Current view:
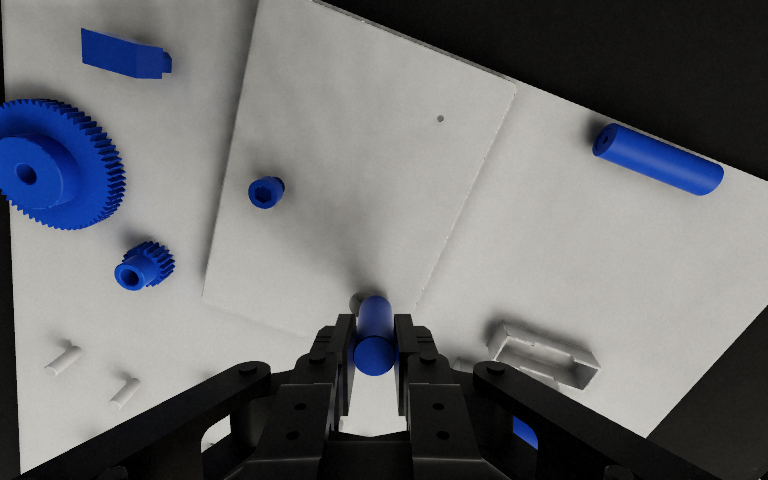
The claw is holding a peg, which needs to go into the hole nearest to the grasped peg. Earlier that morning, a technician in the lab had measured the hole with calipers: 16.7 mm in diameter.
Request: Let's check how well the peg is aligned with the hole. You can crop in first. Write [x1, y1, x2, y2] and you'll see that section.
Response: [280, 230, 470, 420]
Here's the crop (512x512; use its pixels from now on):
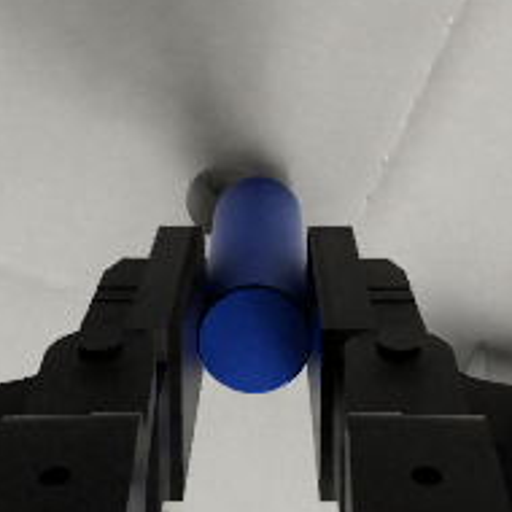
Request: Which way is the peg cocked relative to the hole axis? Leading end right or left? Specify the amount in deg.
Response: Left, 2°
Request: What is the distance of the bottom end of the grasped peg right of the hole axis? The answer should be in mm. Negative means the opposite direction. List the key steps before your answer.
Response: Leading end at (257, 217), hole at (230, 203)
Gap along the axis ≈ 3.5 mm
Pushed straight in, it lands at (259, 207)
Its miss has a component of 29.5 px right
Scale that way ≈ 5.32 px/mm
Offset = 29.5 / 5.32 = 5.5 mm
Final answer: 5.5
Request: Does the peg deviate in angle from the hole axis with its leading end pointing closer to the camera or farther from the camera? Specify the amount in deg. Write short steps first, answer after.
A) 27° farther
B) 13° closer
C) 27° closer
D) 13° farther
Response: If it were straight, the peg would be seen about 33° from end-on
It's seen about 20° from end-on
Its rear end leans 33 - 20 = 13° closer to the camera, so its leading end points farther from the camera
Final answer: D
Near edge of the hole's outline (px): (237, 165)
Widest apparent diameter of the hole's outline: 89 px
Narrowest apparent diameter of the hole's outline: 76 px
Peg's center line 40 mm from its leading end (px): (255, 312)
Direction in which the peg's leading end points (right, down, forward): [-0.01, -0.16, 0.99]
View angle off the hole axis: 33°
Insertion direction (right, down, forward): [0.07, -0.38, 0.92]
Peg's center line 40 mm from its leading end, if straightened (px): (233, 366)
